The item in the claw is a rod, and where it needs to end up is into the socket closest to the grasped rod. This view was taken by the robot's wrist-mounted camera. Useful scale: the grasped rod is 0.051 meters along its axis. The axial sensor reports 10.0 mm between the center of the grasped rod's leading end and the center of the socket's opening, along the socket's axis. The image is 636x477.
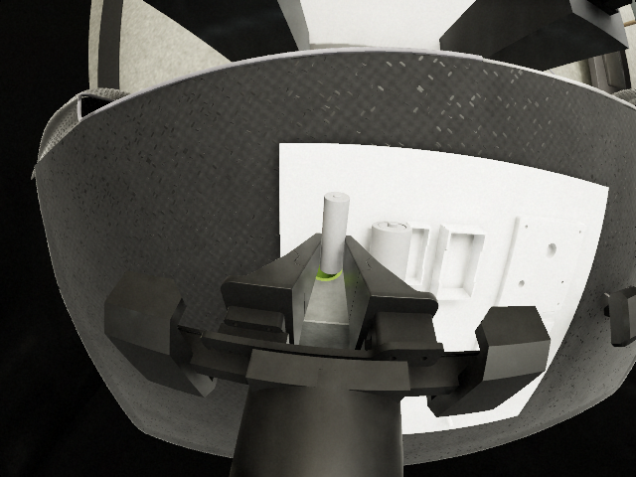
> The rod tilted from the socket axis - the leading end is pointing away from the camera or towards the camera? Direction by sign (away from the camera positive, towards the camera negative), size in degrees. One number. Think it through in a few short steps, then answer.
If it were straight, the rod would be seen about 47° from end-on
It's seen about 52° from end-on
Its tail end leans 52 - 47 = 5° away from the camera, so its leading end points towards the camera
=> -5
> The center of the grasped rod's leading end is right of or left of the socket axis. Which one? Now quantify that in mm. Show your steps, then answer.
Leading end at [330, 268], socket at [324, 268]
Gap along the axis ≈ 10.0 mm
Pushed straight in, it lands at [329, 278]
Its miss has a component of 5.8 px right
Scale that way ≈ 1.46 px/mm
Offset = 5.8 / 1.46 = 4.0 mm
=> 4.0 mm right
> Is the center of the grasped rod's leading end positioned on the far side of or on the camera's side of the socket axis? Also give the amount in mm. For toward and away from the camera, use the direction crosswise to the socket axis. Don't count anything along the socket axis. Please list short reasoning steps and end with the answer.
Leading end at [330, 268], socket at [324, 268]
Gap along the axis ≈ 10.0 mm
Pushed straight in, it lands at [329, 278]
Its miss has a component of 10.2 px towards the camera
Scale that way ≈ 1.01 px/mm
Offset = 10.2 / 1.01 = 10.1 mm
=> 10.1 mm to the camera's side
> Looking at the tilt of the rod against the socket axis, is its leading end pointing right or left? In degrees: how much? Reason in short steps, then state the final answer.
Leading end at [330, 268]
50 mm back along its center line: [337, 196]
If it were straight, that would be at [335, 199]
The difference has a component of 2.1 px right
At about 1.83 px/mm, that's 2.1 / 1.83 = 1.1 mm
Its tail end leans asin(1.1 / 50) = 1° that way, so its leading end points left
=> 1 degree left
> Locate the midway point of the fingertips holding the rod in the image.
[335, 238]
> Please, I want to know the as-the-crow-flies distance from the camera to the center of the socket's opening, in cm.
19.1 cm
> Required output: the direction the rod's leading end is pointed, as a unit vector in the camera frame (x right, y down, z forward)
[-0.05, 0.85, 0.52]
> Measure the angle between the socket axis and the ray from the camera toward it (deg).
47
